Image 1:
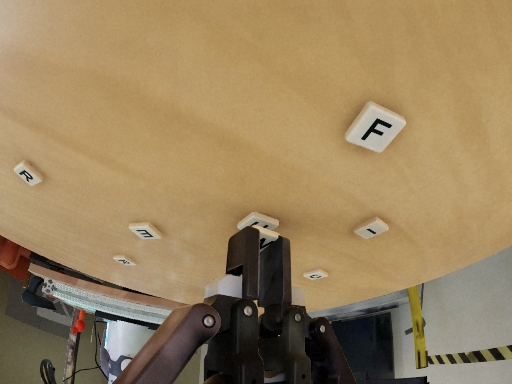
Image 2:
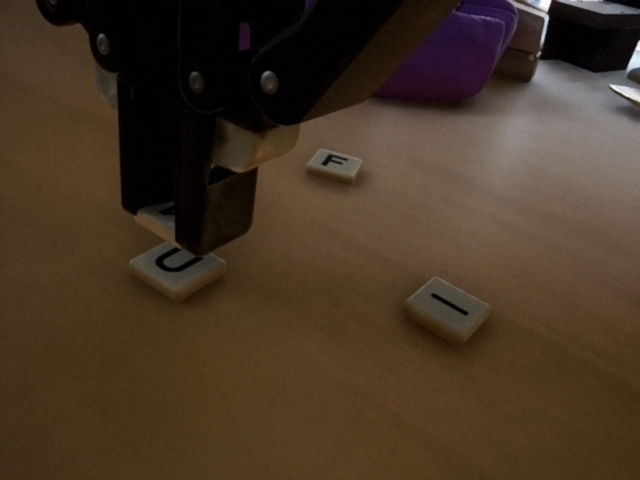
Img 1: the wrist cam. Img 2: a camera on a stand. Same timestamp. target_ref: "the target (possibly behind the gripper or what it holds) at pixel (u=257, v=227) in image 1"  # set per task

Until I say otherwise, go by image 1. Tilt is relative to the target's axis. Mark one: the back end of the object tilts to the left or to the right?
right
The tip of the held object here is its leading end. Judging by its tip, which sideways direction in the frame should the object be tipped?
Right
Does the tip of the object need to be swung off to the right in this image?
Yes.
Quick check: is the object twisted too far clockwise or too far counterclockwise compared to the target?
clockwise
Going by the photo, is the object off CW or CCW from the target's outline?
It's off 2.1° CW.
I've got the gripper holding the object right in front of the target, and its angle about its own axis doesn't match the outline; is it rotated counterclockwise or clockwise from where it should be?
It's rotated 2.1° clockwise from where it should be.
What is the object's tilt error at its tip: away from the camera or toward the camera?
The tip is off by 8.8° away from the camera.
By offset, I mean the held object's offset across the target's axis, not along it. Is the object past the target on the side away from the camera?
No
